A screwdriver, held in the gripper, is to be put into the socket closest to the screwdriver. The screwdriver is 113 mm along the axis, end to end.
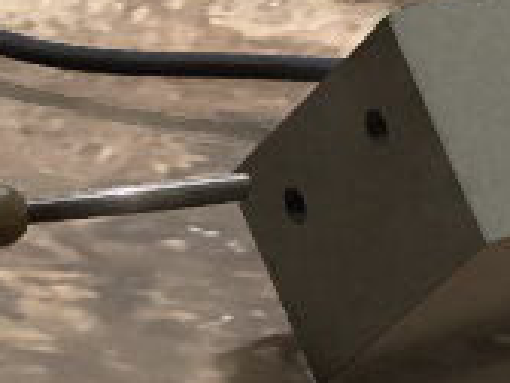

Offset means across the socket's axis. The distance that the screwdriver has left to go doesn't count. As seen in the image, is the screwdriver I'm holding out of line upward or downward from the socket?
upward
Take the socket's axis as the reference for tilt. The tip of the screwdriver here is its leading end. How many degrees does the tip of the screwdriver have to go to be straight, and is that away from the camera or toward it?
10°, away from the camera
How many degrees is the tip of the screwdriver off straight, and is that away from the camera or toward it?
10°, toward the camera
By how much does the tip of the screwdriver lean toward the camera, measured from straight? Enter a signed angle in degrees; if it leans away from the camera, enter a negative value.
10°
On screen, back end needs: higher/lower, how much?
Lower, 10°
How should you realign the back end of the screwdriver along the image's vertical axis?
Tilt it down
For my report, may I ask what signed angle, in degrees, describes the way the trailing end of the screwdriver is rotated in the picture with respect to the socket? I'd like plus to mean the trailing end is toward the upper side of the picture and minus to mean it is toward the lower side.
+10°
